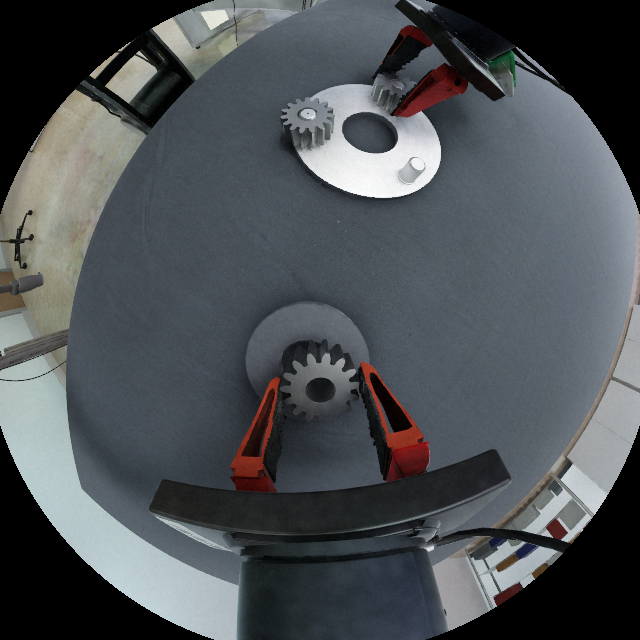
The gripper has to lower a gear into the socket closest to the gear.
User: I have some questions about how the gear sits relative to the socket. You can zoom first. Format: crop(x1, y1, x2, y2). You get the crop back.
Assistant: crop(230, 260, 400, 430)
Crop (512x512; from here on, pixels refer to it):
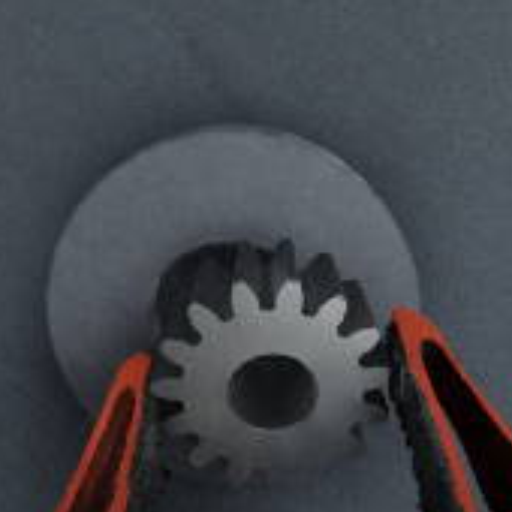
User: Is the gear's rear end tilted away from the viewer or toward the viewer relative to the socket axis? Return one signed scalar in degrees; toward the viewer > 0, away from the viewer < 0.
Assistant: -1.3
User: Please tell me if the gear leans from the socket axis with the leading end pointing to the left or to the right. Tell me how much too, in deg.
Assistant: 1.1° left
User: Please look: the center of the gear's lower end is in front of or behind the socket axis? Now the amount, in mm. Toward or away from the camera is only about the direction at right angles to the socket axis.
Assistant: 11.5 mm in front
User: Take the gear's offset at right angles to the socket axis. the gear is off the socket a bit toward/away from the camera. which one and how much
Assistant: toward, 11.5 mm
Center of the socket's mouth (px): [230, 324]
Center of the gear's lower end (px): [270, 335]
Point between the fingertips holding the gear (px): [270, 350]
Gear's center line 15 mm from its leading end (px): [271, 368]
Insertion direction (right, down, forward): [0.00, -0.17, 0.99]
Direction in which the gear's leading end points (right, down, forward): [-0.02, -0.19, 0.98]
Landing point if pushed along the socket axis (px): [270, 285]
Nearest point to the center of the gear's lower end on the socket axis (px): [221, 381]
